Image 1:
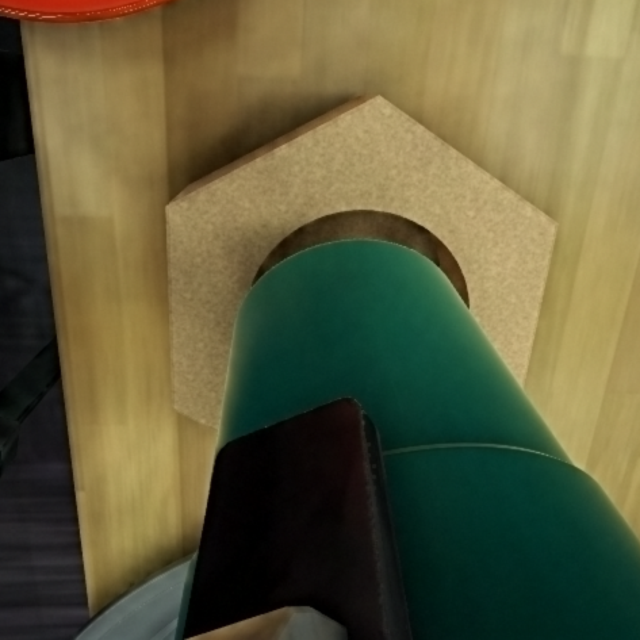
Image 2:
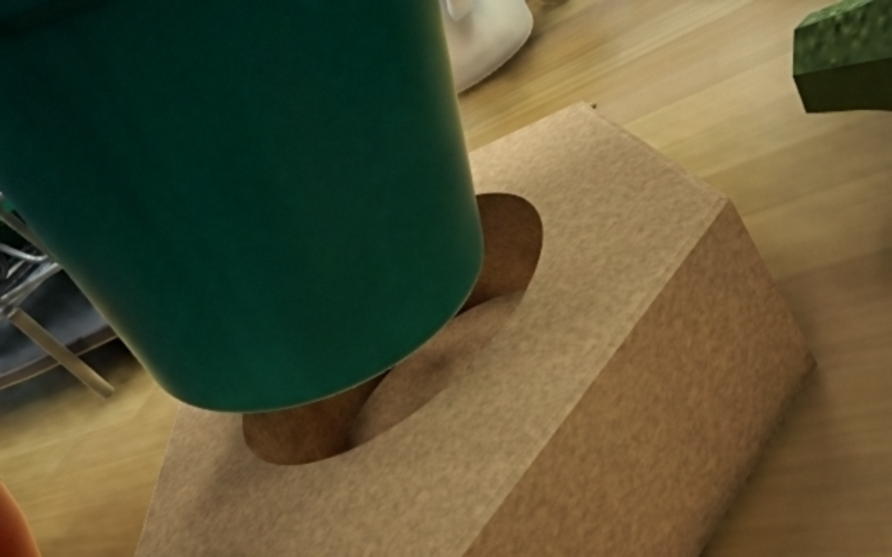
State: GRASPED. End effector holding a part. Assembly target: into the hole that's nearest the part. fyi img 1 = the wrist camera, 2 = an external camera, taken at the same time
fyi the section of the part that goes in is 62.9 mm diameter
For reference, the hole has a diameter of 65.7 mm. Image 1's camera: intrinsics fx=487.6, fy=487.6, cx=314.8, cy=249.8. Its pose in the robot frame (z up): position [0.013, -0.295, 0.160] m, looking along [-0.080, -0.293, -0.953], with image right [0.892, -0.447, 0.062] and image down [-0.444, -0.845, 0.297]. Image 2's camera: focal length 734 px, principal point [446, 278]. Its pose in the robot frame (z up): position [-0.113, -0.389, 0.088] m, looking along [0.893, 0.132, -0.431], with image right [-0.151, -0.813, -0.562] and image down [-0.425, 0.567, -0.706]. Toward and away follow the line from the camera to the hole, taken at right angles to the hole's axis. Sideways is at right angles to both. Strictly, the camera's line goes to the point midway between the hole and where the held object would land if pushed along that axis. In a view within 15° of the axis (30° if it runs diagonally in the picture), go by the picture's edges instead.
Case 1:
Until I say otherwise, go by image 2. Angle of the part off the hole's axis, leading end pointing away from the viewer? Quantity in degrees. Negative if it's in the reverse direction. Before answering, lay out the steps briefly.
If it were straight, the part would be seen about 70° from end-on
It's seen about 60° from end-on
Its rear end leans 70 - 60 = 10° toward the viewer, so its leading end points away from the viewer
Answer: +10
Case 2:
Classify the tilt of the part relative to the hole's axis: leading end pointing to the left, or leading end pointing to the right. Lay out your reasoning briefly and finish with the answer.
Leading end at [322, 298]
30 mm back along its center line: [250, 140]
If it were straight, that would be at [198, 163]
The difference has a component of 53.3 px to the right
At about 6.6 px/mm, that's 53.3 / 6.6 = 8.1 mm
Its rear end leans asin(8.1 / 30) = 16° that way, so its leading end points to the left
Answer: left
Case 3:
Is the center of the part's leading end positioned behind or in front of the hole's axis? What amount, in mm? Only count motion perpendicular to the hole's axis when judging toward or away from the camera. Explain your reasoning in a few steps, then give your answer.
Image 2: leading end at [322, 298], hole at [384, 313]
Image 1: leading end at [345, 324], hole at [358, 320]
Let g be the gap along the axis, d the offset away from image 2's camera, and s the offset to the right in image 2
s ≈ -6.4 mm
In image 2 it looks 9.0 mm out along the axis: 0.91 g + 0.42 d + 0.01 s = 9.0
In image 1 it looks -3.7 mm across the axis (right is positive): 0.91 d + 0.41 s = -3.7
Solving: g = 10.5 mm, d = -1.2 mm
Answer: 1.2 mm in front
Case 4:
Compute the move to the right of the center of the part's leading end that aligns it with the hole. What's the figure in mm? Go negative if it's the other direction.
+6.4
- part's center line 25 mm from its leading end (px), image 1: [363, 403]
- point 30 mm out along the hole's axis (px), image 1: [377, 377]
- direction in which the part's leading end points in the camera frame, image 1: [-0.11, -0.58, 0.81]
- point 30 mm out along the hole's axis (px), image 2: [274, 187]
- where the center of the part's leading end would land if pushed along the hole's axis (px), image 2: [359, 338]
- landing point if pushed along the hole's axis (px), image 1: [341, 308]
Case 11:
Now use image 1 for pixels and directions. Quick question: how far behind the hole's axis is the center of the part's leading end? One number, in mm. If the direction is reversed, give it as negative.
-5.2
